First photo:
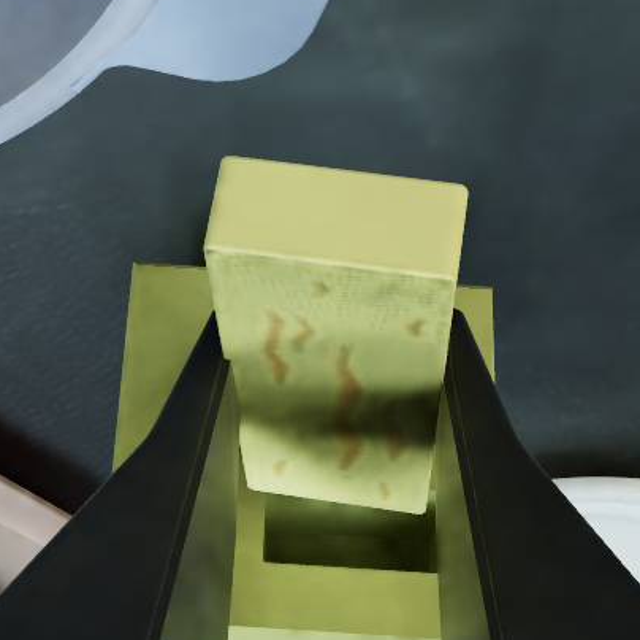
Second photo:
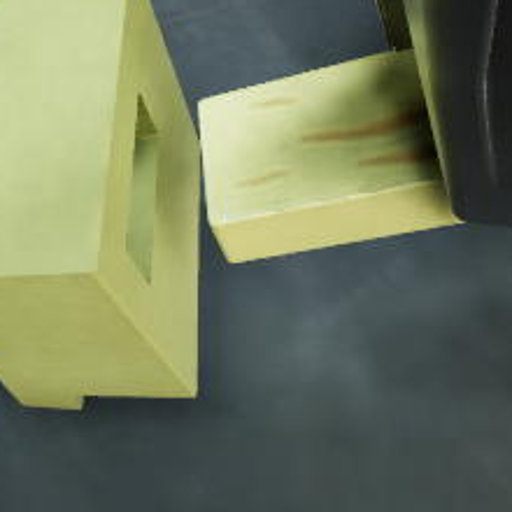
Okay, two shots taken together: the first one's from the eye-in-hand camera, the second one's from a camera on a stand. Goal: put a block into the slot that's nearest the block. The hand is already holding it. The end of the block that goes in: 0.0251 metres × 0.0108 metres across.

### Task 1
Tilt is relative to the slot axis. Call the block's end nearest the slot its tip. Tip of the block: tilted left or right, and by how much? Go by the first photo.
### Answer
Right by 5°
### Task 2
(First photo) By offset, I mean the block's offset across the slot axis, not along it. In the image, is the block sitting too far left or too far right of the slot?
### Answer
Left
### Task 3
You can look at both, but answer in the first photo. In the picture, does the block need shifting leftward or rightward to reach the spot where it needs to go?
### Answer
It needs shifting rightward.
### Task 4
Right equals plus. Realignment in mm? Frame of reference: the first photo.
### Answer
5 mm
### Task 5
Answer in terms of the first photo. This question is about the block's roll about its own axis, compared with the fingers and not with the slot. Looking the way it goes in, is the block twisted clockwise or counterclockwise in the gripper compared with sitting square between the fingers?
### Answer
It's twisted clockwise in the gripper.
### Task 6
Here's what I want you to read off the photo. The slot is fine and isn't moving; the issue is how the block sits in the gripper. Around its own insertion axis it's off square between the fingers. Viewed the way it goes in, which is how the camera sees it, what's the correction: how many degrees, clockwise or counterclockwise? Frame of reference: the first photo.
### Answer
8 degrees counterclockwise
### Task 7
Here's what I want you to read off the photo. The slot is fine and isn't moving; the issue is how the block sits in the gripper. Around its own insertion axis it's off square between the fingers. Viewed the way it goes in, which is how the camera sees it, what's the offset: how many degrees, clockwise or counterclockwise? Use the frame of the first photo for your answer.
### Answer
8 degrees clockwise
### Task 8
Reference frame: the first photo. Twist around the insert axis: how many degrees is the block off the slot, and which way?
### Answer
7°, clockwise
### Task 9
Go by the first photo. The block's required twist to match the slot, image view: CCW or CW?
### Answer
CCW
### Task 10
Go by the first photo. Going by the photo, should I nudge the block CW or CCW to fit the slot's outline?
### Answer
Nudge it 7° CCW.
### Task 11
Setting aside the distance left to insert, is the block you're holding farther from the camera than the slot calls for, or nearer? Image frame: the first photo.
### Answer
Farther
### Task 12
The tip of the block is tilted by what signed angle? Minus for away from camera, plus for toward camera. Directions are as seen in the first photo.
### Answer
-6°
